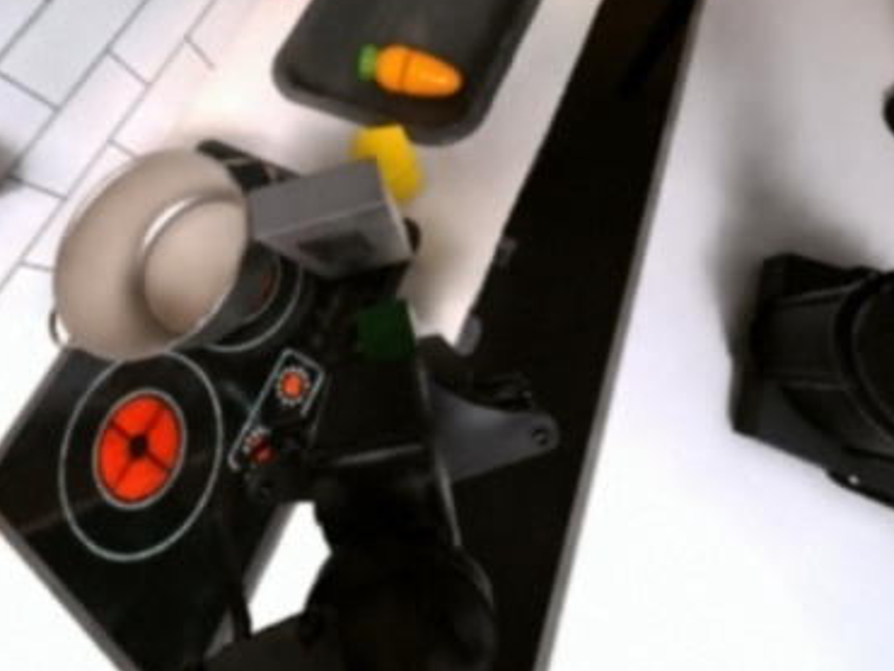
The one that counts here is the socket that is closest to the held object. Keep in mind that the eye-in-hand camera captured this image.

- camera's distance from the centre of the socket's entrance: 18.7 cm
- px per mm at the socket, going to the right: 2.0

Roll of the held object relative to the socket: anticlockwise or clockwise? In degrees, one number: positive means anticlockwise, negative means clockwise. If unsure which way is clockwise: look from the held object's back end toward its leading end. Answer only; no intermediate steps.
-1
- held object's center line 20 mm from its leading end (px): (395, 350)

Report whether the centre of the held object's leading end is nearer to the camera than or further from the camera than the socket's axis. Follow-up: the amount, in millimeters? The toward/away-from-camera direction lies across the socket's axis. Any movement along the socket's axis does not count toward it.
Unclear from this view: probably between 22.0 mm further and 38.0 mm further. I'd look again from closer, or from another side.
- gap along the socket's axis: 31.3 mm
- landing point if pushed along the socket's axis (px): (375, 255)

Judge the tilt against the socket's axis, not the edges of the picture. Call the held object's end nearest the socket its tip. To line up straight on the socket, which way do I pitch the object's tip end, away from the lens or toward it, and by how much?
Toward the lens, 5°

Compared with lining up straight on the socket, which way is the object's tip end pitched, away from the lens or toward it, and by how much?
Away from the lens, 5°
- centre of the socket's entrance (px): (339, 248)
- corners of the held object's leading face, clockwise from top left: (354, 310), (405, 297), (414, 312), (371, 323)
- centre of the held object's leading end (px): (386, 311)

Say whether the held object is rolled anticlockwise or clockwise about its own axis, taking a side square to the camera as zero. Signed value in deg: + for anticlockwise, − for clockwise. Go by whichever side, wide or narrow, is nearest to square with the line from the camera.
8
